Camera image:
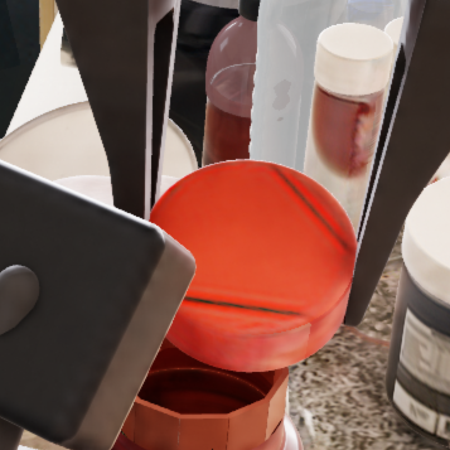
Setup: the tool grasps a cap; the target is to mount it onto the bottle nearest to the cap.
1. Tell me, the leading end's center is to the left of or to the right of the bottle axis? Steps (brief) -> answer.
Leading end at (246, 284), bottle at (197, 357)
Gap along the axis ≈ 13.4 mm
Pushed straight on, it lands at (242, 330)
Its miss has a component of 42.0 px to the right
Scale that way ≈ 4.4 px/mm
Offset = 42.0 / 4.4 = 9.5 mm
=> Right
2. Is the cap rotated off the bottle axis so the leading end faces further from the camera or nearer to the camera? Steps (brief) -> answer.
If it were straight, the cap would be seen about 52° from end-on
It's seen about 34° from end-on
Its top leans 52 - 34 = 18° nearer to the camera, so its leading end points further from the camera
=> Further
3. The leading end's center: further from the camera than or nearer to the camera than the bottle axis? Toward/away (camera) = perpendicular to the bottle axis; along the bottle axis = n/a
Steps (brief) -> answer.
Leading end at (246, 284), bottle at (197, 357)
Gap along the axis ≈ 13.4 mm
Pushed straight on, it lands at (242, 330)
Its miss has a component of 29.9 px further from the camera
Scale that way ≈ 2.83 px/mm
Offset = 29.9 / 2.83 = 10.6 mm
=> Further
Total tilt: 18 deg
